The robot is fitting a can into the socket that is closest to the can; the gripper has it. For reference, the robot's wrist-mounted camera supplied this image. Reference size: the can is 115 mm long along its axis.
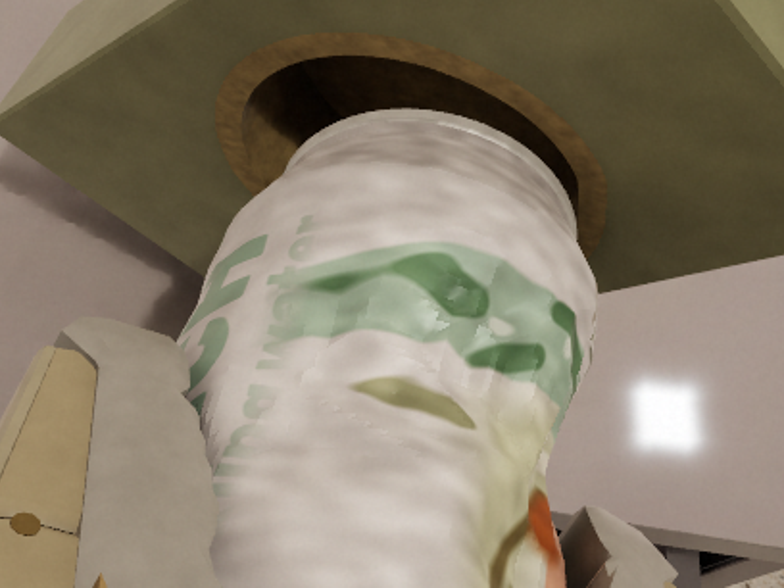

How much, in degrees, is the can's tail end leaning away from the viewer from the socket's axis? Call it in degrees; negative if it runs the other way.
-13.0

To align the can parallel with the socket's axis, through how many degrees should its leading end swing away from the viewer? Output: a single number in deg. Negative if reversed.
-13.0

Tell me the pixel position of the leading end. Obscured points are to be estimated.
(426, 225)

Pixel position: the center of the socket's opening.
(409, 181)

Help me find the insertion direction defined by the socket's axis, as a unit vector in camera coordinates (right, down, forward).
[0.25, -0.75, 0.62]

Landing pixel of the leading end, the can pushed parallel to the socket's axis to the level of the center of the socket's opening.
(438, 191)

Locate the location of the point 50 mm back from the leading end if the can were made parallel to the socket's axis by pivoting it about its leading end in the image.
(333, 492)
